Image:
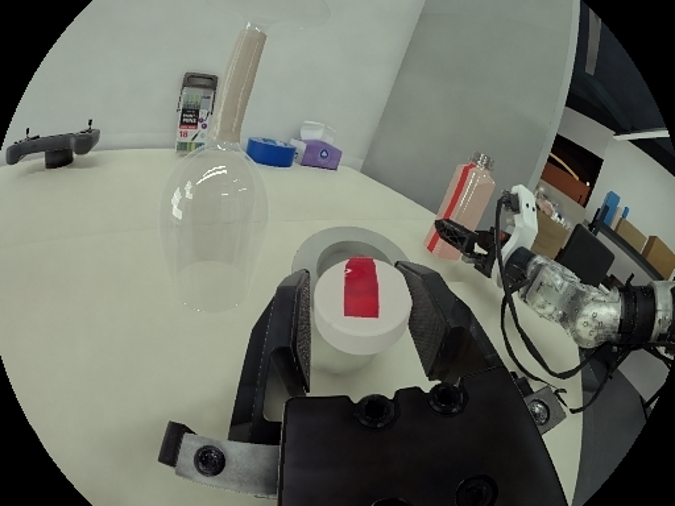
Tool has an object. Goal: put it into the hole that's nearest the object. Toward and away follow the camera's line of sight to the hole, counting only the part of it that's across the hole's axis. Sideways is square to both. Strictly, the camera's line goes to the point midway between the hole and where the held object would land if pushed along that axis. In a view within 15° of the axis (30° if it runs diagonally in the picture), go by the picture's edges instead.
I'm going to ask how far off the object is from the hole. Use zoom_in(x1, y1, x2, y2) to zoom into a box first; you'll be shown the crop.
zoom_in(140, 176, 470, 506)
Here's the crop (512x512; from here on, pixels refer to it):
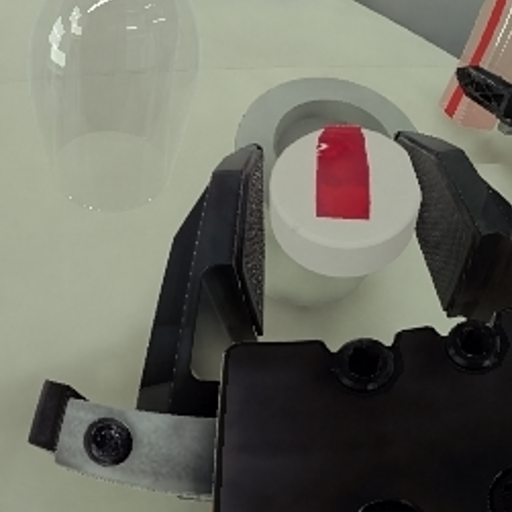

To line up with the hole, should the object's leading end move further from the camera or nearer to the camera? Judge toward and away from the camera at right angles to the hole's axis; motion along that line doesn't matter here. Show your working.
Leading end at (344, 210), hole at (335, 144)
Gap along the axis ≈ 6.6 mm
Pushed straight in, it lands at (339, 220)
Its miss has a component of 70.3 px nearer to the camera
Scale that way ≈ 2.68 px/mm
Offset = 70.3 / 2.68 = 26.2 mm
So: further

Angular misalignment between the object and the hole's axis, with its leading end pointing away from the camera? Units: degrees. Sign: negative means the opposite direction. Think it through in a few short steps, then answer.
Leading end at (344, 210)
10 mm back along its center line: (346, 188)
If it were straight, that would be at (352, 192)
The difference has a component of 1.3 px further from the camera
At about 3.3 px/mm, that's 1.3 / 3.3 = 0.4 mm
Its rear end leans asin(0.4 / 10) = 2° that way, so its leading end points nearer to the camera
So: -2

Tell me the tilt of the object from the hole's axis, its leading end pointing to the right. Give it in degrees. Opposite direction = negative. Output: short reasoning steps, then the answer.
Leading end at (344, 210)
10 mm back along its center line: (346, 188)
If it were straight, that would be at (352, 192)
The difference has a component of 7.5 px to the left
At about 3.93 px/mm, that's 7.5 / 3.93 = 1.9 mm
Its rear end leans asin(1.9 / 10) = 11° that way, so its leading end points to the right
So: 11

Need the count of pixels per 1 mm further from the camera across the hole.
2.3

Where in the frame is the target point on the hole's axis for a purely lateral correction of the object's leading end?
(339, 131)
